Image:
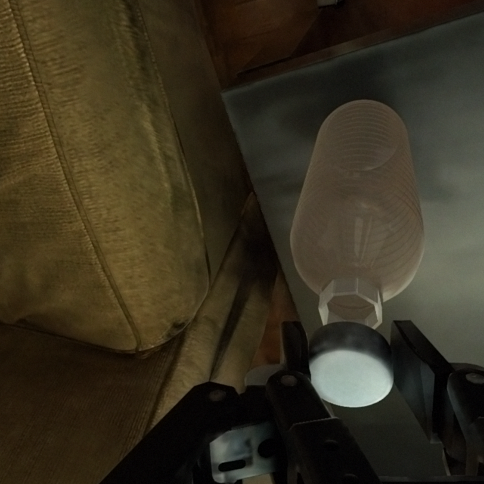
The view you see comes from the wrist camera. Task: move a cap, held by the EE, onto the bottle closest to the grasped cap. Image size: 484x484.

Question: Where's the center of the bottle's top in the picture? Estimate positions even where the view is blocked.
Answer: [349, 315]
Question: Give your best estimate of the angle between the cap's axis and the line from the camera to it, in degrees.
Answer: 45.7°
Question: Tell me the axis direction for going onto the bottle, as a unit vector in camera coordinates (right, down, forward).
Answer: [0.24, -0.51, 0.82]
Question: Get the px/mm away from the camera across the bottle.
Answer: 1.9
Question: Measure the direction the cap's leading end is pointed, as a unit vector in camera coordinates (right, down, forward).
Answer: [0.23, -0.51, 0.83]
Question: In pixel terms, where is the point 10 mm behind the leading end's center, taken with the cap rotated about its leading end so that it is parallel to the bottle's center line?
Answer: [346, 373]
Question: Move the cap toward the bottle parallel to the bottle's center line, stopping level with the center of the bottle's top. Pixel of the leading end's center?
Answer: [349, 319]
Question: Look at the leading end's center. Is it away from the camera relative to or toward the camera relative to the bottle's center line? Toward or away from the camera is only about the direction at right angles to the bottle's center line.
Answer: away
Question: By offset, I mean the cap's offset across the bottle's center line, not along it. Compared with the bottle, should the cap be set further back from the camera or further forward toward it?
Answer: Further forward
